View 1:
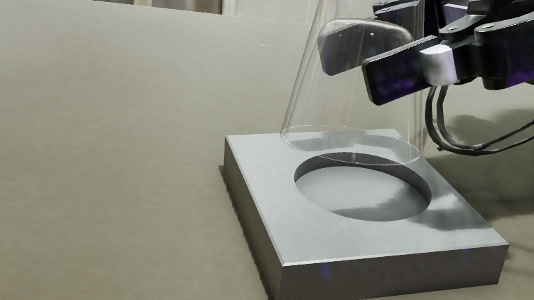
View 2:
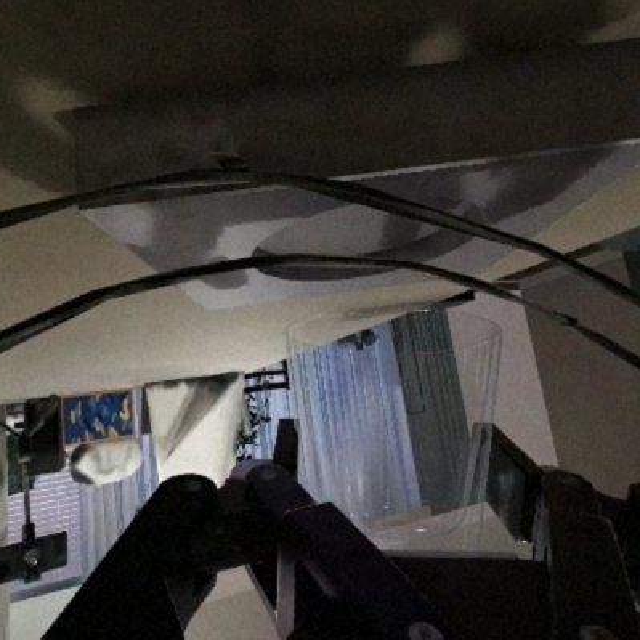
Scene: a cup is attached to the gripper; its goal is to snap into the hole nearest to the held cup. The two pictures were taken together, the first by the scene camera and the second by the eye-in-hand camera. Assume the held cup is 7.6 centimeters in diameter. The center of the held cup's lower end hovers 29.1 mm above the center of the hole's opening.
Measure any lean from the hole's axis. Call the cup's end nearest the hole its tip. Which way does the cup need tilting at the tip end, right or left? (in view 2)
Left

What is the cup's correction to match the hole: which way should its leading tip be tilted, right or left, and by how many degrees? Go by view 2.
Left, 9 degrees

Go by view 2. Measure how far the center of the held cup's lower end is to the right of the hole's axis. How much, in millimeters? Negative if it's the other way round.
3.0

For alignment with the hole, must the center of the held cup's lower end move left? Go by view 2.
yes

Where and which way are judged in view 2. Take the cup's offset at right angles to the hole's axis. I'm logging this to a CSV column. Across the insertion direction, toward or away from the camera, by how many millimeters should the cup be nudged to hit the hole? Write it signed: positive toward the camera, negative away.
14.7

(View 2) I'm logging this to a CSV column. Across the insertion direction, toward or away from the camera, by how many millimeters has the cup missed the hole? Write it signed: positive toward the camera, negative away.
-14.7

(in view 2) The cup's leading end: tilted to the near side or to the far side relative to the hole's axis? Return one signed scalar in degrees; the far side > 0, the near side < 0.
6

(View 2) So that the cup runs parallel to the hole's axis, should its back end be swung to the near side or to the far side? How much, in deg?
far side, 6 degrees
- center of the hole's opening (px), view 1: (362, 183)
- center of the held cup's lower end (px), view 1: (350, 143)
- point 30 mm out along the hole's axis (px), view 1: (370, 136)
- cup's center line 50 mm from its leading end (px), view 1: (364, 50)
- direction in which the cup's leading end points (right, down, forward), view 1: [-0.11, 0.95, 0.28]
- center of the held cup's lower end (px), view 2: (388, 335)
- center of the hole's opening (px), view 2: (365, 248)
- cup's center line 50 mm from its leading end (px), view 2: (389, 481)
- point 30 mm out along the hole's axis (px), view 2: (379, 335)
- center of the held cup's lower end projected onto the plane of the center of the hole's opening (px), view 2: (375, 258)
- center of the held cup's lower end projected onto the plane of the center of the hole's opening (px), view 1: (342, 189)

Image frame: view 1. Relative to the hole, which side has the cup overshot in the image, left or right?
Left

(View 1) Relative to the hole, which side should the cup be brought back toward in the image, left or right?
Right

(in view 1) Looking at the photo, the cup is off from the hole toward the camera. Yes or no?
Yes

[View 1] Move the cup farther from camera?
Yes
